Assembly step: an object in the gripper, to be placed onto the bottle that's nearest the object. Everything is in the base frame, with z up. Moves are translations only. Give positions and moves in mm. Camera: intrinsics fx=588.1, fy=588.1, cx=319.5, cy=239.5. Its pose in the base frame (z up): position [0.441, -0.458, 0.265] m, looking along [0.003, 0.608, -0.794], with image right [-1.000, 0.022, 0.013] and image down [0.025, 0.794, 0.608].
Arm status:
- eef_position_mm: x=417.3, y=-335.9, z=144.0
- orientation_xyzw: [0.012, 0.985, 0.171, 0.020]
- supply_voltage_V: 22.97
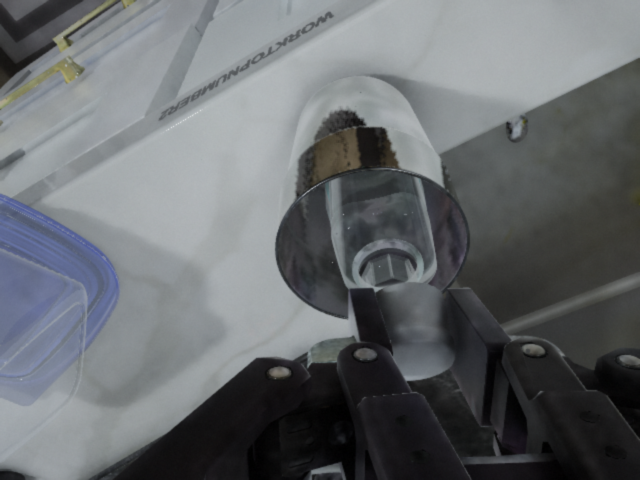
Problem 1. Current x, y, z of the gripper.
x=417.3, y=-335.9, z=144.0
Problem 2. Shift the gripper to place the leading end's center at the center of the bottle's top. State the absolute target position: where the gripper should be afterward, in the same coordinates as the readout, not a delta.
x=418.7, y=-325.4, z=129.2
